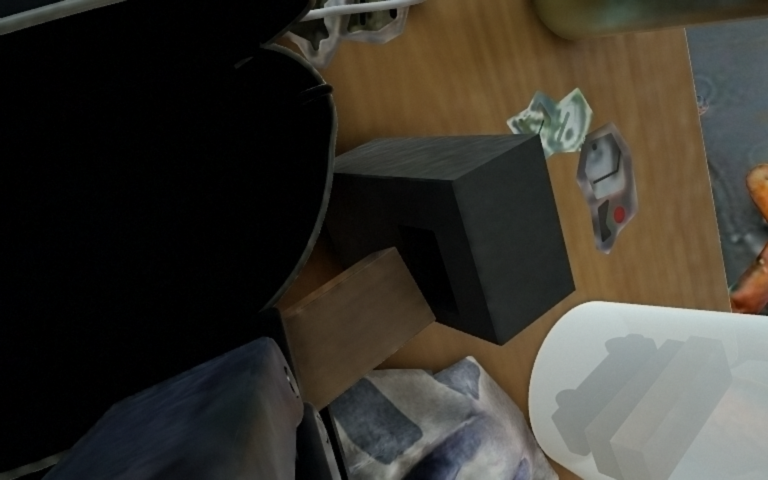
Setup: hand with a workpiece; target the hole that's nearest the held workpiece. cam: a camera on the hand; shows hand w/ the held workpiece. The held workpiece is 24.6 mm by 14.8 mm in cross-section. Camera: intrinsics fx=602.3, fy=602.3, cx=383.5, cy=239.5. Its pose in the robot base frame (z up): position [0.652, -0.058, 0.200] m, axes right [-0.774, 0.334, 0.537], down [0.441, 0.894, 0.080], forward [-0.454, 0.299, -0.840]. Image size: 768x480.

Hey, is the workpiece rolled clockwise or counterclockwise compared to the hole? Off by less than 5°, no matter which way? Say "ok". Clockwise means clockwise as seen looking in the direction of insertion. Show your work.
Across its leading end, its midline runs from [383, 249] to [424, 320]
Matched to the hole, that would run from [390, 248] to [417, 319]
So it's rolled about 16° counterclockwise
Final answer: counterclockwise

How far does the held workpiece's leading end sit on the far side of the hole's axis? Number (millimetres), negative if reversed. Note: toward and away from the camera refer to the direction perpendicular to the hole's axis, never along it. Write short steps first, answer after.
Leading end at [404, 284], hole at [428, 269]
Gap along the axis ≈ 6.9 mm
Pushed straight in, it lands at [421, 273]
Its miss has a component of 8.0 px farther from the camera
Scale that way ≈ 1.62 px/mm
Offset = 8.0 / 1.62 = 4.9 mm
Final answer: +4.9

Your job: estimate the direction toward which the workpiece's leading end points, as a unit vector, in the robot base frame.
[-1.00, -0.05, -0.03]

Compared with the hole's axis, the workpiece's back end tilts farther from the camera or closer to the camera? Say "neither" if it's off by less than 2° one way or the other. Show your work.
If it were straight, the workpiece would be seen about 64° from end-on
It's seen about 63° from end-on
Its back end leans 64 - 63 = 1° closer to the camera, so its leading end points farther from the camera
Final answer: neither

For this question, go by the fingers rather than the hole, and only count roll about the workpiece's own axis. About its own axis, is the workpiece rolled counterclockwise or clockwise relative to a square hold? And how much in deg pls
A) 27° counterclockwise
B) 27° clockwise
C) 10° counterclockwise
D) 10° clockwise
A

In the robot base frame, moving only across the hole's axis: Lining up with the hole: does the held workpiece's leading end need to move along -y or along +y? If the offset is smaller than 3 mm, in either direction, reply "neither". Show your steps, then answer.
Move down in the image ≈ -0.2 mm, along [0.00, 0.91, 0.42]
Move farther from the camera ≈ -4.9 mm, along [0.00, 0.42, -0.91]
y: -0.2 × 0.91 + -4.9 × 0.42 = -2.2 mm
Final answer: neither

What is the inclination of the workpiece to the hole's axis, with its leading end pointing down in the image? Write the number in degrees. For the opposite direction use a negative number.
-3

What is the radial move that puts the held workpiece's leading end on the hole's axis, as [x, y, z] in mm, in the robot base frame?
[0.0, -2.2, 4.4]

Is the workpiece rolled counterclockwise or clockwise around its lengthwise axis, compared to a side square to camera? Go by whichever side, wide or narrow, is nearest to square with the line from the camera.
clockwise

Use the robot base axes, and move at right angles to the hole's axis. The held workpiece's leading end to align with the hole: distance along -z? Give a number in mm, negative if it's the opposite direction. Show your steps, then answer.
Move down in the image ≈ -0.2 mm, along [0.00, 0.91, 0.42]
Move farther from the camera ≈ -4.9 mm, along [0.00, 0.42, -0.91]
z: -0.2 × 0.42 + -4.9 × -0.91 = 4.4 mm
Final answer: -4.4

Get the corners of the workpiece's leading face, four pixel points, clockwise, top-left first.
[372, 252], [395, 245], [437, 319], [411, 320]

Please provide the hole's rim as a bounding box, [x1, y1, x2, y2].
[396, 224, 460, 315]

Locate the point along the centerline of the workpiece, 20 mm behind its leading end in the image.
[352, 321]

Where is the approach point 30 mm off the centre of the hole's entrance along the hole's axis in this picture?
[346, 320]

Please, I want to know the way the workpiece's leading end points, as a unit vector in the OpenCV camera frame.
[0.74, -0.48, 0.47]

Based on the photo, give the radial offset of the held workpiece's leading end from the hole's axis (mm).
4.9
